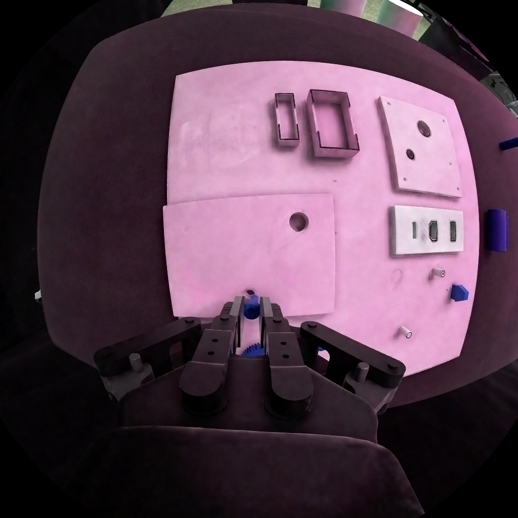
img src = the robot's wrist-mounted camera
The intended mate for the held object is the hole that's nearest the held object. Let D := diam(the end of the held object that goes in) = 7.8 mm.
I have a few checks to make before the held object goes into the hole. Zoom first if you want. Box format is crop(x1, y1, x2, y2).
crop(200, 250, 300, 350)
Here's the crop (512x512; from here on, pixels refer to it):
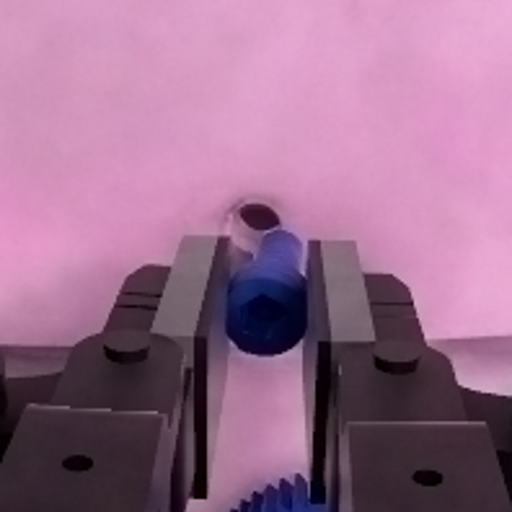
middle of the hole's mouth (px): (255, 228)
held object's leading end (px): (280, 251)
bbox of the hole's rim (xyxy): [230, 204, 280, 252]
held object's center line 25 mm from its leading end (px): (265, 313)
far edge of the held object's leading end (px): (274, 272)
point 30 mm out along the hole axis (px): (235, 289)
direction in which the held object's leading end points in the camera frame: [0.07, -0.17, 0.98]
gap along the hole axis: 5.3 mm
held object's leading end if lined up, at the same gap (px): (252, 237)
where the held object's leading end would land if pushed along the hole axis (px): (282, 241)

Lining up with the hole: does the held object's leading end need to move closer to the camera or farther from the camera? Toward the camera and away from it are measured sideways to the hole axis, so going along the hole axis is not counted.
closer

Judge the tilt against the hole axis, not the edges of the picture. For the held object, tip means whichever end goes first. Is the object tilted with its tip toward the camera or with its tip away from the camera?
It's tilted 3° with its tip toward the camera.

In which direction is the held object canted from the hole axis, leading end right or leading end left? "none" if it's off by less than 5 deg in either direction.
none
